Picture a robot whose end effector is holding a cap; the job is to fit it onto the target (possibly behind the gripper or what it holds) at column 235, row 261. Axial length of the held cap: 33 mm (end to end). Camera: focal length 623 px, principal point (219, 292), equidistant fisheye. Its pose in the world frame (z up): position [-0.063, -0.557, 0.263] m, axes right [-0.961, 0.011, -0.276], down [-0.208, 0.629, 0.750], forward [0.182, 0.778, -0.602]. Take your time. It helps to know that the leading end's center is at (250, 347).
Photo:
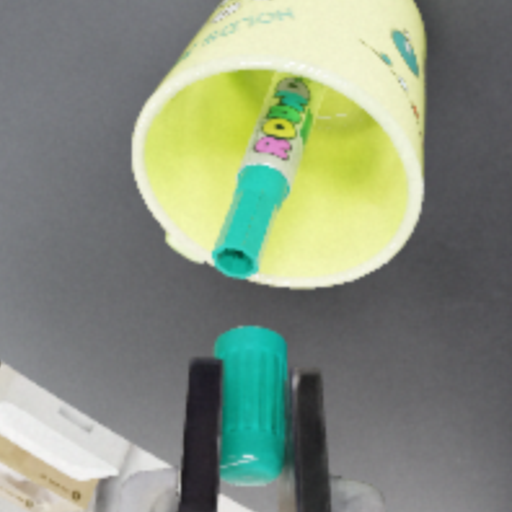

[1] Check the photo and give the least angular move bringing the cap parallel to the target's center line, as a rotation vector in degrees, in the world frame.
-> [0, 14, 0]

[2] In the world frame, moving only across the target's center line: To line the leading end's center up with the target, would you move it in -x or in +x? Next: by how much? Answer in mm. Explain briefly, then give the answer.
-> Move right ≈ -10.2 mm, along [-0.98, 0.18, 0.00]
Move away from the camera ≈ -0.5 mm, along [0.18, 0.98, 0.00]
x: -10.2 × -0.98 + -0.5 × 0.18 = 9.9 mm
Final answer: +x, 9.9 mm

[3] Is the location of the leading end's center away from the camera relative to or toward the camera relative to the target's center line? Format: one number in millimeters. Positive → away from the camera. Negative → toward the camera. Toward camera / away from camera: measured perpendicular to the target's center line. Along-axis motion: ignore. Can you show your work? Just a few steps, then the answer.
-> Leading end at (250, 347), target at (235, 261)
Gap along the axis ≈ 23.1 mm
Pushed straight on, it lands at (272, 275)
Its miss has a component of 1.2 px away from the camera
Scale that way ≈ 2.5 px/mm
Offset = 1.2 / 2.5 = 0.5 mm
Final answer: +0.5

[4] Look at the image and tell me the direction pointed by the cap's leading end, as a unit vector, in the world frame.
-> [0.24, 0.01, -0.97]

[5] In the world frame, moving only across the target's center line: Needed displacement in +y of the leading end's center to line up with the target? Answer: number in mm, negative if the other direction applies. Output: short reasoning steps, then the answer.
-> Move right ≈ -10.2 mm, along [-0.98, 0.18, 0.00]
Move away from the camera ≈ -0.5 mm, along [0.18, 0.98, 0.00]
y: -10.2 × 0.18 + -0.5 × 0.98 = -2.3 mm
Final answer: -2.3

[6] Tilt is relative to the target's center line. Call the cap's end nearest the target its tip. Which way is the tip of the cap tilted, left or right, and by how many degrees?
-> Left, 13 degrees

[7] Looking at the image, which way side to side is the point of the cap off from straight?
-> Left

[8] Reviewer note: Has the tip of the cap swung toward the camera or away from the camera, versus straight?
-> The tip has swung 3° away from the camera.

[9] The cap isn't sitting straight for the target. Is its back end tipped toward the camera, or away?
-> Toward

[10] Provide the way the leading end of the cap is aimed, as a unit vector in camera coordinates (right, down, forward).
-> [0.04, -0.77, 0.63]
